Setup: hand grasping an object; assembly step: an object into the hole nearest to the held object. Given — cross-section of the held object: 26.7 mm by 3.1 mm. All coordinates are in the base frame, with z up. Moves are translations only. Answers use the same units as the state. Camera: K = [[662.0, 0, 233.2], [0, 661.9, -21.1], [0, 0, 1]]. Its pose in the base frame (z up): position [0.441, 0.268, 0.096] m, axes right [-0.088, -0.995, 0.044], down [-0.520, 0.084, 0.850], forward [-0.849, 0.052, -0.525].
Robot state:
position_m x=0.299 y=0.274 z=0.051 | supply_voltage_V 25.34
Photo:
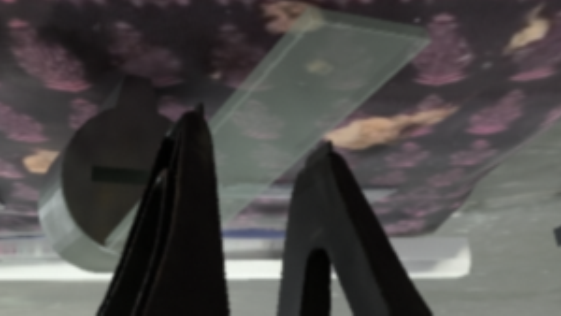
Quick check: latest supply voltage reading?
25.34 V
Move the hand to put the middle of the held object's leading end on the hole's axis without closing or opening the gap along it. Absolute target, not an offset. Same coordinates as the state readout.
x=0.299 y=0.273 z=0.027
